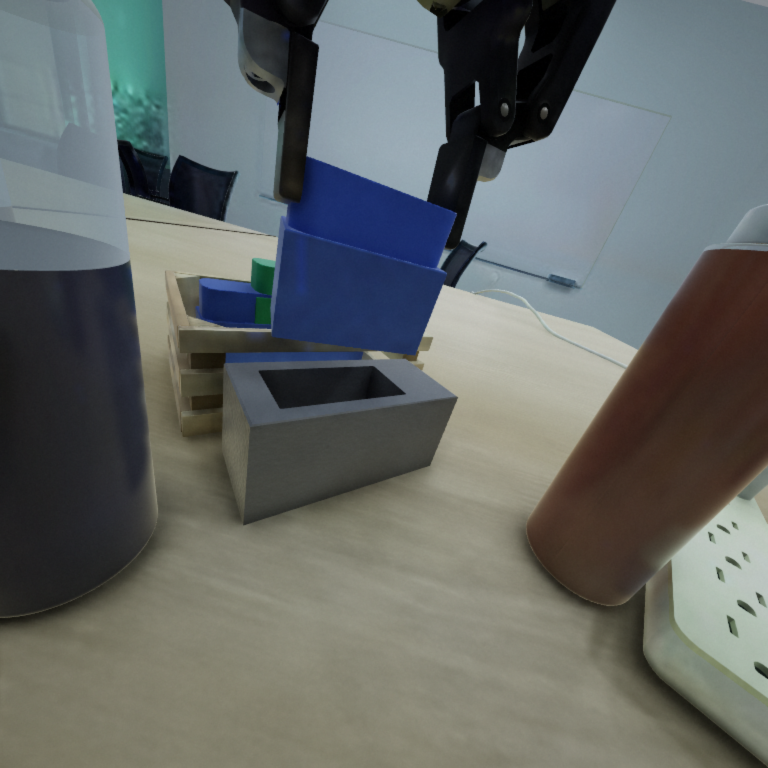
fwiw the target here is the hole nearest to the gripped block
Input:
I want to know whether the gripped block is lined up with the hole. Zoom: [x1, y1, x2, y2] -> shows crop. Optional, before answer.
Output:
[180, 160, 520, 500]
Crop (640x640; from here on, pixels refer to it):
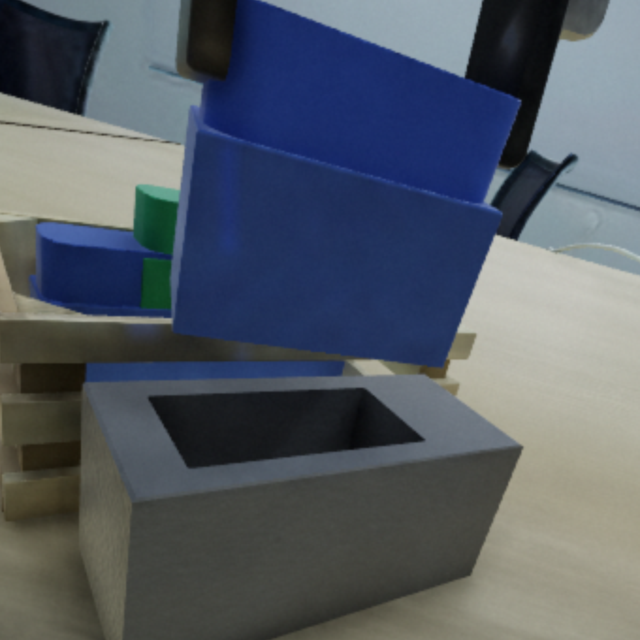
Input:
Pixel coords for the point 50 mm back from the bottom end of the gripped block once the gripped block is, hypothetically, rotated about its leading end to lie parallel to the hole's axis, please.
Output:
(354, 92)
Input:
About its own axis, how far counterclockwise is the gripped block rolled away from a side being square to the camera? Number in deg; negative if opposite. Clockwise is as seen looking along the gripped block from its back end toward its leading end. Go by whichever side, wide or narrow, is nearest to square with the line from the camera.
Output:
17
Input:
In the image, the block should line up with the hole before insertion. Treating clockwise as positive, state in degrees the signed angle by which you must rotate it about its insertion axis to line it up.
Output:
-15°
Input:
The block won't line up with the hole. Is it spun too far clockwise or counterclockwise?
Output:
It's spun 15° too far clockwise.
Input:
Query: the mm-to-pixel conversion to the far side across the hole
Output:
1.8
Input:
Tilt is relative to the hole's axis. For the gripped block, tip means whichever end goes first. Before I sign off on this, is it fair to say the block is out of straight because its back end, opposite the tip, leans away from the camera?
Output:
No
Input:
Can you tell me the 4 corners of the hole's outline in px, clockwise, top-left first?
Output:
(146, 396), (364, 387), (426, 441), (188, 468)
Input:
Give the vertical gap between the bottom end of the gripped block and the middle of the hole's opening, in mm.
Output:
24.3 mm
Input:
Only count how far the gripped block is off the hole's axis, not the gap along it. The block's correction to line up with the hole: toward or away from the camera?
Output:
Toward
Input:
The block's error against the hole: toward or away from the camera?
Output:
Away
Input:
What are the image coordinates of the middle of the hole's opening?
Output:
(294, 419)
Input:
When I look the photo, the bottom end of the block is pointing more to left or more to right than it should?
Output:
left
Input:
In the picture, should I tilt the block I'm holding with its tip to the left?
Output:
No
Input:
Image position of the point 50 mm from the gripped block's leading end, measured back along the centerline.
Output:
(364, 95)
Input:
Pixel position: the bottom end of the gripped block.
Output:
(308, 322)
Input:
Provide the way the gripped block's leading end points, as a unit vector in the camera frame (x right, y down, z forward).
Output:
[-0.29, 0.82, 0.49]
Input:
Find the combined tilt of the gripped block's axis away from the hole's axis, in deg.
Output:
5°
